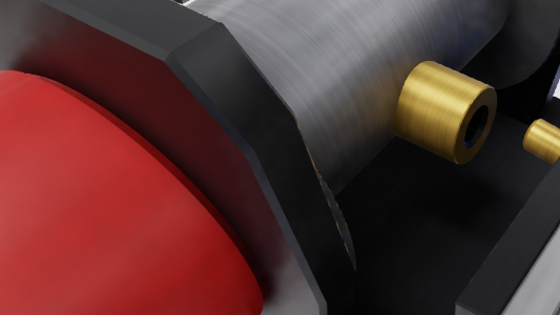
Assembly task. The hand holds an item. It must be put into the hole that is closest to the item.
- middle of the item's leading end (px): (530, 132)
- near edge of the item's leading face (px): (526, 130)
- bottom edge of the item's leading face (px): (521, 147)
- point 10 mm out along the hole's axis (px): (513, 143)
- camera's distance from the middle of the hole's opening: 15.4 cm
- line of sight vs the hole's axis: 70°
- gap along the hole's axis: 13 mm
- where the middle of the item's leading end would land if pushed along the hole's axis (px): (483, 111)
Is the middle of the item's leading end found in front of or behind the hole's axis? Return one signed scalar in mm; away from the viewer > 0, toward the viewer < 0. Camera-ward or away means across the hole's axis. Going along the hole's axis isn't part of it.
0
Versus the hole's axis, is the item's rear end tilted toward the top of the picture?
no
